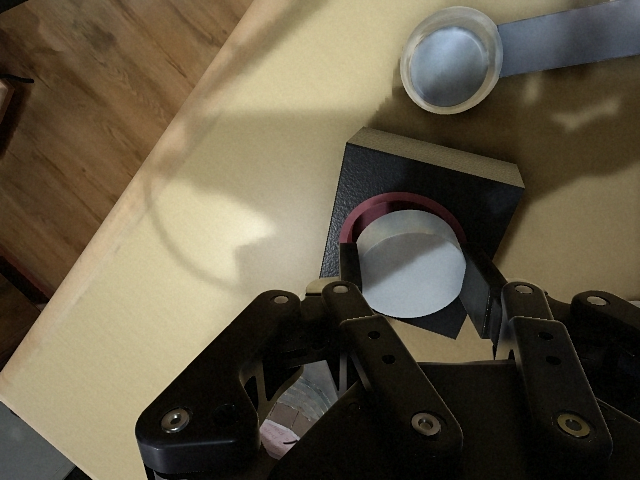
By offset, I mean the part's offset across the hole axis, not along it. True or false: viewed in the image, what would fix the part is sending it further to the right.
False

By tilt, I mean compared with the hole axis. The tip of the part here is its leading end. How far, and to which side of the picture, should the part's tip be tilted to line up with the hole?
16° to the right

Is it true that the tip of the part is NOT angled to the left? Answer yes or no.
no

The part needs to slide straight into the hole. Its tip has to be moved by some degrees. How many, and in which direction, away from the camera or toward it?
4 degrees, away from the camera.

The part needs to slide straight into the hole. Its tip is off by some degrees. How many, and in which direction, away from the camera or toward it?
4 degrees, toward the camera.

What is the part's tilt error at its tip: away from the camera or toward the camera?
The tip is off by 4° toward the camera.

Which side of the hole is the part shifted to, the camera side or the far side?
The camera side, 3.6 mm.

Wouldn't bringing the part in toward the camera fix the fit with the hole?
No
